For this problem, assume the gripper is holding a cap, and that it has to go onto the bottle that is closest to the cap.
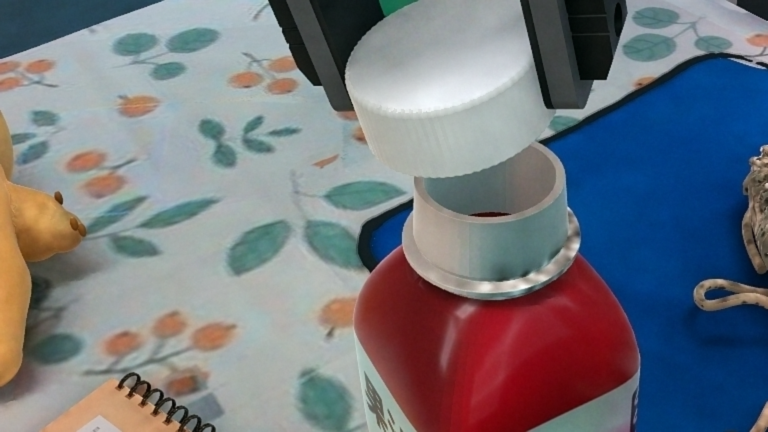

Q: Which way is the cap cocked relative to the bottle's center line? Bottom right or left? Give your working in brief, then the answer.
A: Bottom at (461, 110)
10 mm back along its center line: (449, 72)
If it were straight, that would be at (460, 68)
The difference has a component of 10.7 px left
At about 5.03 px/mm, that's 10.7 / 5.03 = 2.1 mm
Its tail end leans asin(2.1 / 10) = 12° that way, so its bottom points right
=> right
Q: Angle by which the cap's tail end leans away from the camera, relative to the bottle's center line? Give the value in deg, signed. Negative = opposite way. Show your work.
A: If it were straight, the cap would be seen about 56° from end-on
It's seen about 53° from end-on
Its tail end leans 56 - 53 = 3° towards the camera, so its bottom points away from the camera
=> -3
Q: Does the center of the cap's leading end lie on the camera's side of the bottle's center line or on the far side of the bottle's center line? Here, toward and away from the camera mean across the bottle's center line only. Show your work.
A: Bottom at (461, 110), bottle at (489, 174)
Gap along the axis ≈ 19.5 mm
Pushed straight on, it lands at (464, 186)
Its miss has a component of 10.6 px towards the camera
Scale that way ≈ 2.79 px/mm
Offset = 10.6 / 2.79 = 3.8 mm
=> camera's side
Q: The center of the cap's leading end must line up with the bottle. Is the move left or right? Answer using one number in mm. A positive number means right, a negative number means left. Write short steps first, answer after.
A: Bottom at (461, 110), bottle at (489, 174)
Gap along the axis ≈ 19.5 mm
Pushed straight on, it lands at (464, 186)
Its miss has a component of 25.1 px left
Scale that way ≈ 4.61 px/mm
Offset = 25.1 / 4.61 = 5.4 mm
=> 5.4
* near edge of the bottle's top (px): (491, 223)
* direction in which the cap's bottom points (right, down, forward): [0.29, 0.70, 0.65]
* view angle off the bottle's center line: 53 deg
